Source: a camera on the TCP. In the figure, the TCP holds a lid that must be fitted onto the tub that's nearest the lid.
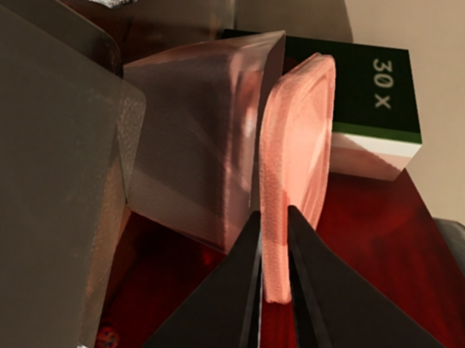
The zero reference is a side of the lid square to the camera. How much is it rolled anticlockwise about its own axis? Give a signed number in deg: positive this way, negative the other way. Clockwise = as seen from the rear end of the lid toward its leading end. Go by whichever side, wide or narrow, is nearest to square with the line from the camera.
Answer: 29

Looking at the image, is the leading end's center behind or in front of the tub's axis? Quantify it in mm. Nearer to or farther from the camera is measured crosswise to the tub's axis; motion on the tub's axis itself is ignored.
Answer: Can't tell exactly from this view: probably between 5.0 mm in front and 19.0 mm behind. A closer look or another angle would help.

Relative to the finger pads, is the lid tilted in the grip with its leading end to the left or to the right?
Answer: left

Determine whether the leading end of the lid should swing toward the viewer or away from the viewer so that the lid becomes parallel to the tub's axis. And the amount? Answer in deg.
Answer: 14 degrees toward

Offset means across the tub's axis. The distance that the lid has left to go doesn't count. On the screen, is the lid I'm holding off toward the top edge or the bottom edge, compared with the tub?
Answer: bottom
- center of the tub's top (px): (268, 136)
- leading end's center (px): (298, 165)
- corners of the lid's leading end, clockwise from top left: (256, 94), (323, 47), (314, 194), (264, 324)
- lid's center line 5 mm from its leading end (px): (307, 167)
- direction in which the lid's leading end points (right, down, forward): [-0.94, -0.13, 0.32]
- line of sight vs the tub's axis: 86 degrees
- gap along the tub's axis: 17.6 mm
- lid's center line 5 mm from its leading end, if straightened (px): (307, 167)
